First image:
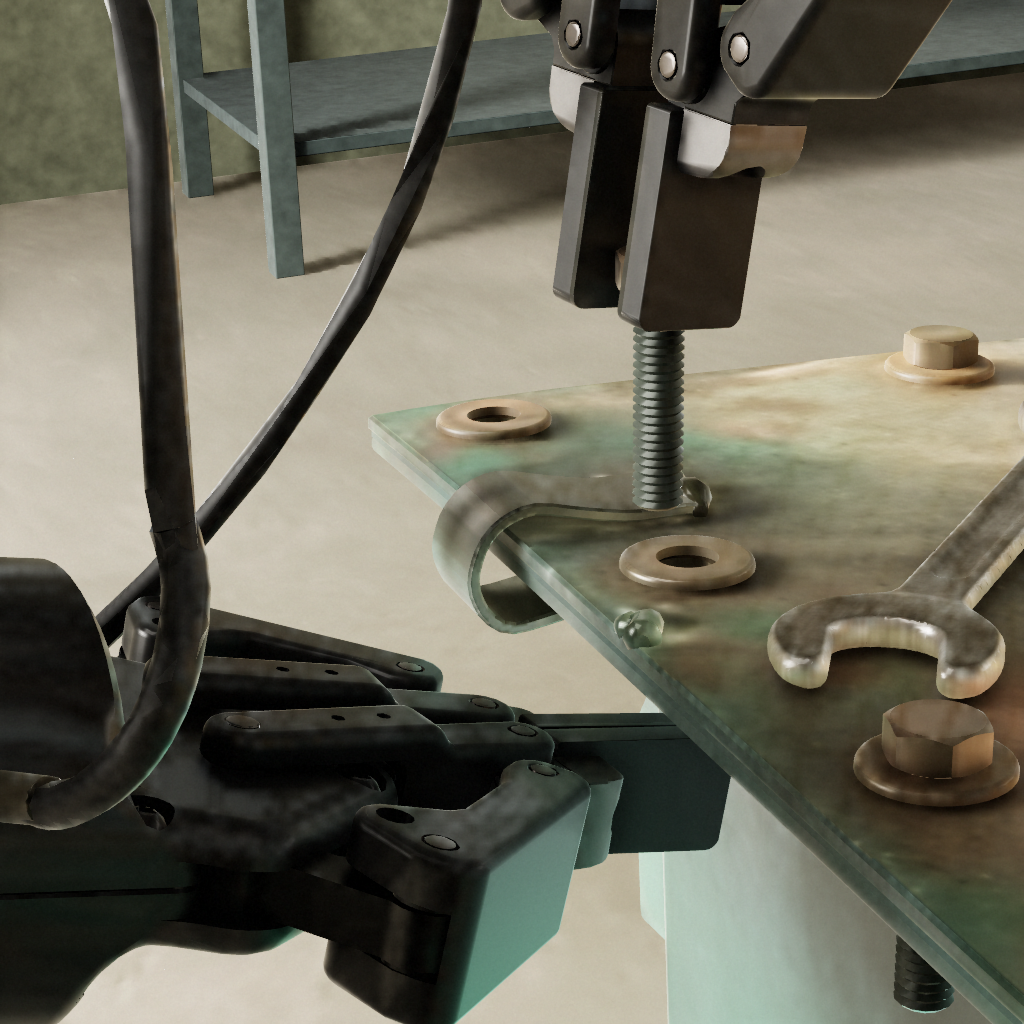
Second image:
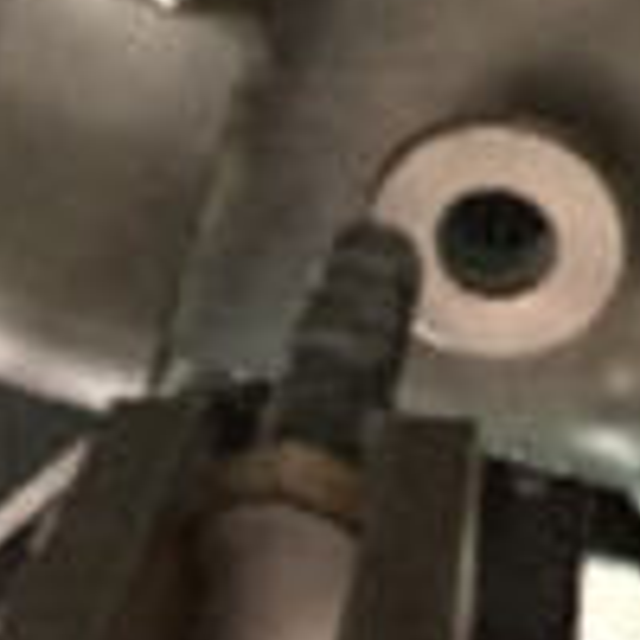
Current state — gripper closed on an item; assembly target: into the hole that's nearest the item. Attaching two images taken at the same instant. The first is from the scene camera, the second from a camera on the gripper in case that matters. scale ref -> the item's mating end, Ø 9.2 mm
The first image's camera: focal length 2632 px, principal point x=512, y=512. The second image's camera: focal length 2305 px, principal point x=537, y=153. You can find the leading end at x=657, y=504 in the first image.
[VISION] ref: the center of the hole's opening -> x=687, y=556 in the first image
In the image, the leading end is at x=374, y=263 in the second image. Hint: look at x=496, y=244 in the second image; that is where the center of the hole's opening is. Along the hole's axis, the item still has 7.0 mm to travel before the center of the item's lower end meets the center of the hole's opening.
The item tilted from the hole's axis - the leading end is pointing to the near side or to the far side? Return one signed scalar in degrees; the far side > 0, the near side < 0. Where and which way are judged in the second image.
-1
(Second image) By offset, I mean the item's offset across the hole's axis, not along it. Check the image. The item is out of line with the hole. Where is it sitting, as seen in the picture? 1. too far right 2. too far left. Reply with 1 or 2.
2
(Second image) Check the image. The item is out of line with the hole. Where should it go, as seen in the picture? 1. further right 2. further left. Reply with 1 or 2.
1
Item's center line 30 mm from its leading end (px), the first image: x=658, y=342
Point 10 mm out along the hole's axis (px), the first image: x=688, y=503
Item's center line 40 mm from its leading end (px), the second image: x=292, y=536
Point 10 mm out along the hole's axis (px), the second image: x=483, y=297
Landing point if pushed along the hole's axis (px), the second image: x=386, y=227
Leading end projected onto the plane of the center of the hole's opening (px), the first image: x=657, y=540
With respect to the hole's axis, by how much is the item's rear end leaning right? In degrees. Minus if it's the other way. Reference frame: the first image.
0
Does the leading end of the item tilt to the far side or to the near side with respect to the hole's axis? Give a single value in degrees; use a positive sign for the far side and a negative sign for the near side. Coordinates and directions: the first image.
+1
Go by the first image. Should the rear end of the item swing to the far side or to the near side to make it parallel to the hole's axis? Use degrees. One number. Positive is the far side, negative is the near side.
+1
